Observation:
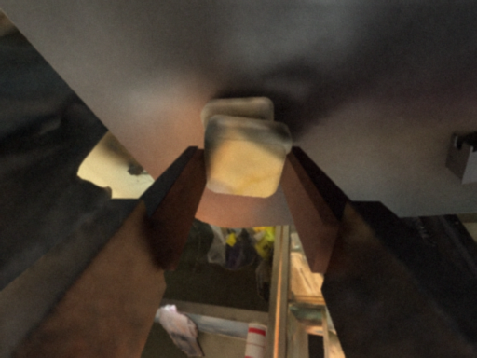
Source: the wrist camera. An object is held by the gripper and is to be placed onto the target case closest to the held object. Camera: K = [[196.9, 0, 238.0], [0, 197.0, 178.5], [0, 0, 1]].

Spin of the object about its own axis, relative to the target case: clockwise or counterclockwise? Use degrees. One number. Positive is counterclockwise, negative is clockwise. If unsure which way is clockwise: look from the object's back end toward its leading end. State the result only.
-13

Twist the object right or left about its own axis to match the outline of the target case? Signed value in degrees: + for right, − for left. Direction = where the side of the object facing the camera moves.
-13

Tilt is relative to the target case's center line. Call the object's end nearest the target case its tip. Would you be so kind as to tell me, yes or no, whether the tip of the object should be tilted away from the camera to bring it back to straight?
No

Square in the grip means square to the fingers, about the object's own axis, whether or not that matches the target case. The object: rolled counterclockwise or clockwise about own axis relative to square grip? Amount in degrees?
clockwise, 7°

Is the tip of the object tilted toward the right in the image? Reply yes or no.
no

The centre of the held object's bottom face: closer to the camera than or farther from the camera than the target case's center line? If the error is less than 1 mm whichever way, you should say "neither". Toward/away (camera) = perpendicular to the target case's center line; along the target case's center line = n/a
closer

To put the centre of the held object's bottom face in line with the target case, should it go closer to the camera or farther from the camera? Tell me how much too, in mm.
farther, 2.0 mm
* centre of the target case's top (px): (236, 143)
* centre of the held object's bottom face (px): (244, 152)
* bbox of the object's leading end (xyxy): [207, 112, 291, 182]
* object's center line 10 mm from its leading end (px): (244, 166)
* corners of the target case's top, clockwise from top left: (199, 114), (266, 112), (268, 168), (213, 166)
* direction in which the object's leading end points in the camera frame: [0.02, -0.68, 0.73]
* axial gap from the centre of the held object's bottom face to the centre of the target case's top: 7.4 mm
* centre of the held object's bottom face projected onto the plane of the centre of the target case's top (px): (247, 143)
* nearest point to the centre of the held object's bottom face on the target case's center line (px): (233, 152)
